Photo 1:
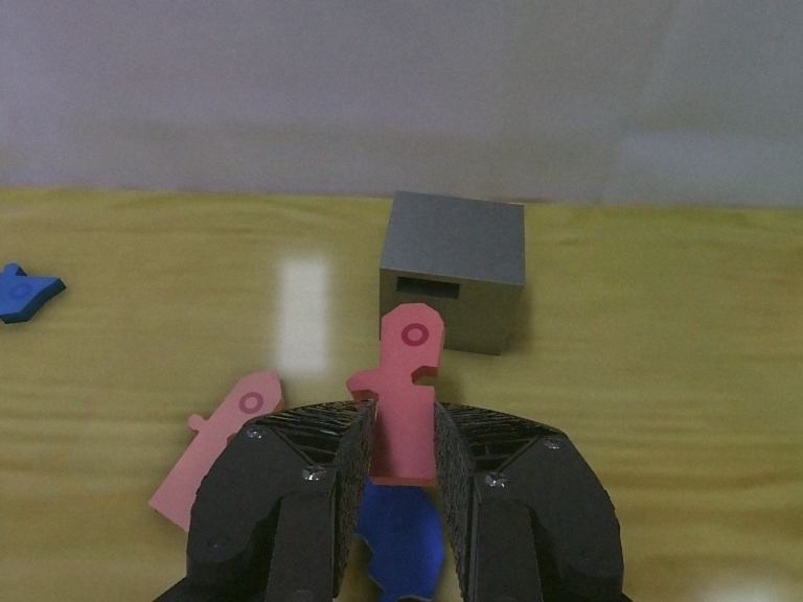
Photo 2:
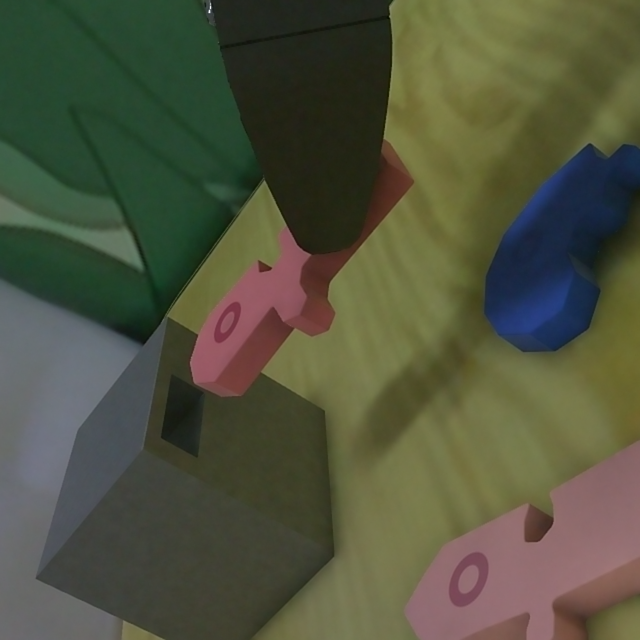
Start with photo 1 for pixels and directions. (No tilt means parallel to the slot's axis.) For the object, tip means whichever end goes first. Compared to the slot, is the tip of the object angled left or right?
Left.
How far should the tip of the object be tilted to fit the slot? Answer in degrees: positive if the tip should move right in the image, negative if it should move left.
+3°
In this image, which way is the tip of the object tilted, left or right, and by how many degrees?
Left, 3 degrees
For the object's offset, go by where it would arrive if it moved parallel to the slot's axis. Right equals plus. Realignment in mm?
4.1 mm
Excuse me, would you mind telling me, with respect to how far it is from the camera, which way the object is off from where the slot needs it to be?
Too near the camera
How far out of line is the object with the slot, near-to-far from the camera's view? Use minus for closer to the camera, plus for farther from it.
-2.8 mm
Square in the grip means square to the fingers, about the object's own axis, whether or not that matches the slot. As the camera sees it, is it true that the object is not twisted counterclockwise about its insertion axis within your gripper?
No
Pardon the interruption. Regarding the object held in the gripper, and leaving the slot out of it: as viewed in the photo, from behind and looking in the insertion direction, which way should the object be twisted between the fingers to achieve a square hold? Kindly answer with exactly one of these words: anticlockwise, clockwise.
clockwise
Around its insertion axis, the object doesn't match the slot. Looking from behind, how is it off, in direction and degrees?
Counter-clockwise by 9°
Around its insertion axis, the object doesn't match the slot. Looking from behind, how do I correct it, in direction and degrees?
Clockwise by 9°
